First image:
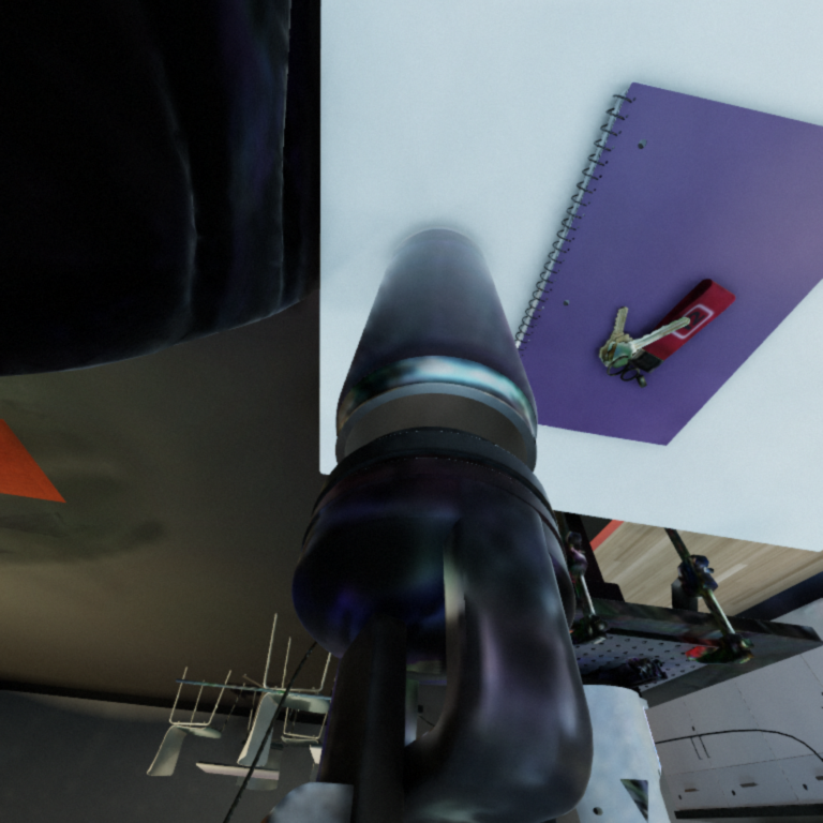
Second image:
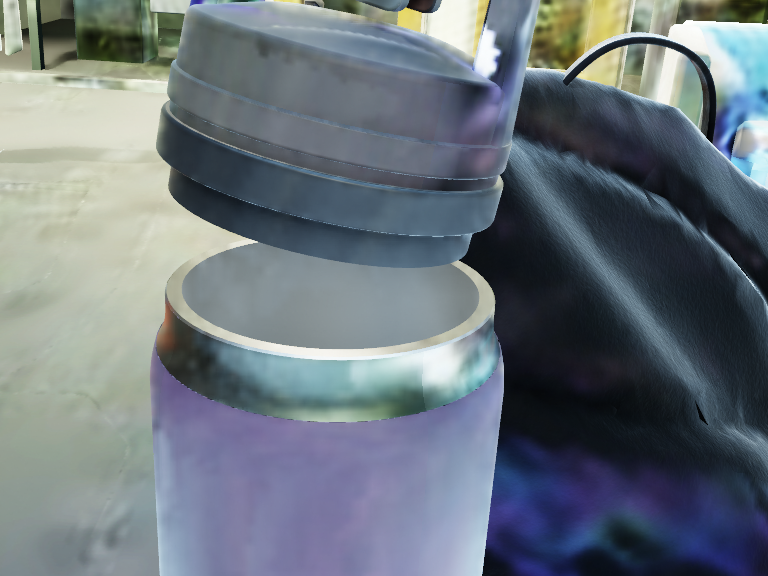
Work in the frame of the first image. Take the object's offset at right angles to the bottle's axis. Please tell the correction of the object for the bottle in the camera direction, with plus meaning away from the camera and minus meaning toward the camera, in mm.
-3.0 mm
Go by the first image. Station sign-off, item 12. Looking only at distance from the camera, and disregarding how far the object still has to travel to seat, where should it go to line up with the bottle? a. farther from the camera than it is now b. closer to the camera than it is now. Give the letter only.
b
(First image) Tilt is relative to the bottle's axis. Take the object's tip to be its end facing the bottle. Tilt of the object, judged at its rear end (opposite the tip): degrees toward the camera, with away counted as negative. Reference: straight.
10°
